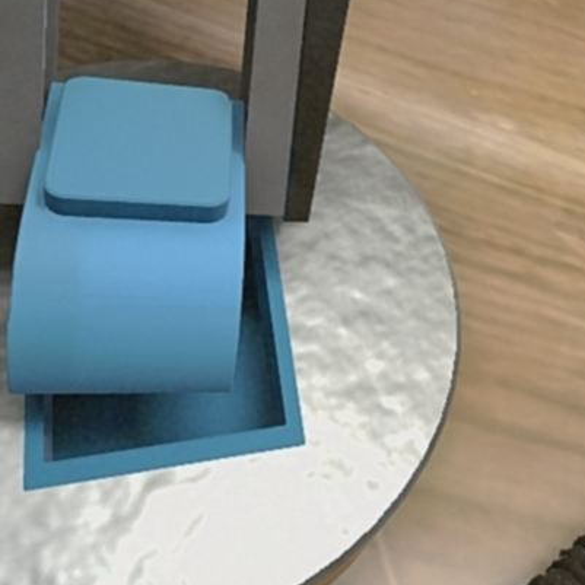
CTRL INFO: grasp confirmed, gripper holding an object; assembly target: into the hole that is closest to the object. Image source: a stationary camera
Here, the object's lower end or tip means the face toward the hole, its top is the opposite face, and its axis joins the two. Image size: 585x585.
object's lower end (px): (136, 268)
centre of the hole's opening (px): (160, 295)
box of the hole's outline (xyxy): [43, 166, 286, 463]
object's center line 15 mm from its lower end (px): (139, 211)
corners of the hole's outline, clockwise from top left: (45, 176), (250, 166), (286, 425), (43, 463)
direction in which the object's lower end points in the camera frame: [-0.29, 0.68, 0.67]

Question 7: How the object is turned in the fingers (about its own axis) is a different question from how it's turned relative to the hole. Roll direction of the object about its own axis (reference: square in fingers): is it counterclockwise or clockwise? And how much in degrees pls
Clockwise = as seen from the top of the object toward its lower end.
1.0° clockwise

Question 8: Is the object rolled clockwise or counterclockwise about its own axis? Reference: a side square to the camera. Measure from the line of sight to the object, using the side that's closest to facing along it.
clockwise

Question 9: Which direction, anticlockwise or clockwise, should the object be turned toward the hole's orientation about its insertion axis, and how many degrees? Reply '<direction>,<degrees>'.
anticlockwise,7.0

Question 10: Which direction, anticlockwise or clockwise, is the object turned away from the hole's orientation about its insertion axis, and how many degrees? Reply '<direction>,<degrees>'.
clockwise,7.0

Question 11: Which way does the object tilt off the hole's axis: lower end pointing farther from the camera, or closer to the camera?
closer

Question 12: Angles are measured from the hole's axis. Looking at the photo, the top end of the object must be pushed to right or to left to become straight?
left

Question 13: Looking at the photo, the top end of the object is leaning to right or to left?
right

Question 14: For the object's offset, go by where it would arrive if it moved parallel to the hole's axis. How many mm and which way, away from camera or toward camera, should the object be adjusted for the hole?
2 mm toward the camera.
